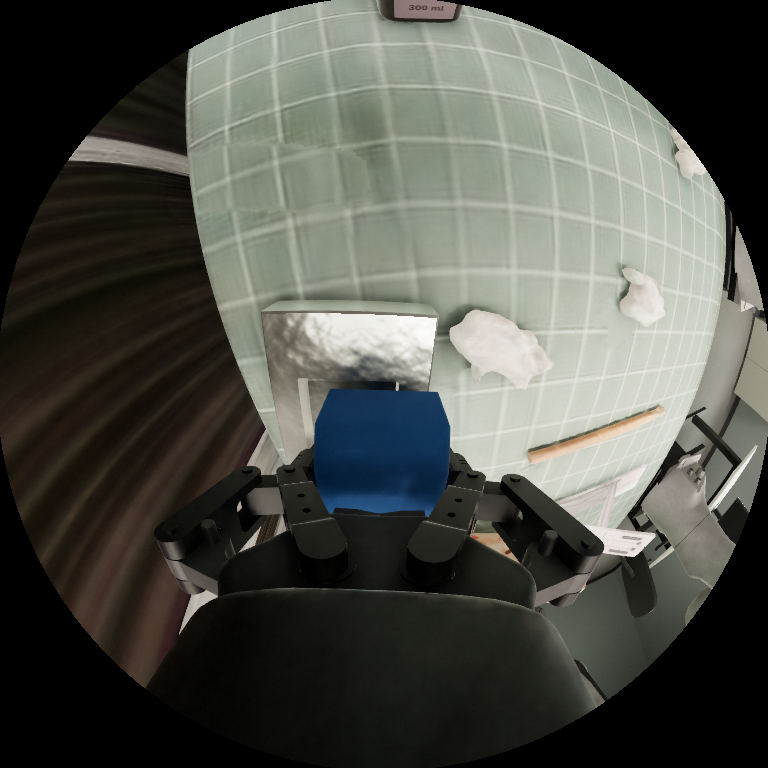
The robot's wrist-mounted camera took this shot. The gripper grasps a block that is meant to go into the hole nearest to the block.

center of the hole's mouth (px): x=348, y=421
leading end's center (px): x=382, y=435
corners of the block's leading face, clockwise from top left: x=329, y=388, x=438, y=391, x=427, y=472, x=336, y=469
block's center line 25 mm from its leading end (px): x=381, y=461
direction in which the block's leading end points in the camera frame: [0.02, -0.42, 0.91]
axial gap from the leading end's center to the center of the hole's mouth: 19.4 mm
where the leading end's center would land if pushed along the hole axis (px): x=382, y=417
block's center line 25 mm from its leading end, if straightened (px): x=382, y=464
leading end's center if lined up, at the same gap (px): x=345, y=439
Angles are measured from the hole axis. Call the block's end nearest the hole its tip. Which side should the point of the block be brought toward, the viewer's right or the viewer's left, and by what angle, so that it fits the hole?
The viewer's left, 2°
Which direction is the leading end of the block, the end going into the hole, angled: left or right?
right
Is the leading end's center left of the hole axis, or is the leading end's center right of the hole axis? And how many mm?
23.6 mm right
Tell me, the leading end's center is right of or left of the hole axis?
right
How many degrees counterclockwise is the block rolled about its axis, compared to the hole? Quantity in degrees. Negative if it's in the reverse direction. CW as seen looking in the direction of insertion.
1
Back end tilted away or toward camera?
toward
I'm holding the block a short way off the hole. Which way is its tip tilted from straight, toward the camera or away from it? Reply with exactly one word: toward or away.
away
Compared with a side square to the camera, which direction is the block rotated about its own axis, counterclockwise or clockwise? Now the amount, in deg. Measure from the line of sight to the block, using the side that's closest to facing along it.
1° counterclockwise
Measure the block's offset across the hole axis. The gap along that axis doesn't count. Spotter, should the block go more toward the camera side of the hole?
No
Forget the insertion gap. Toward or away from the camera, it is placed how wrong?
Too much toward the camera
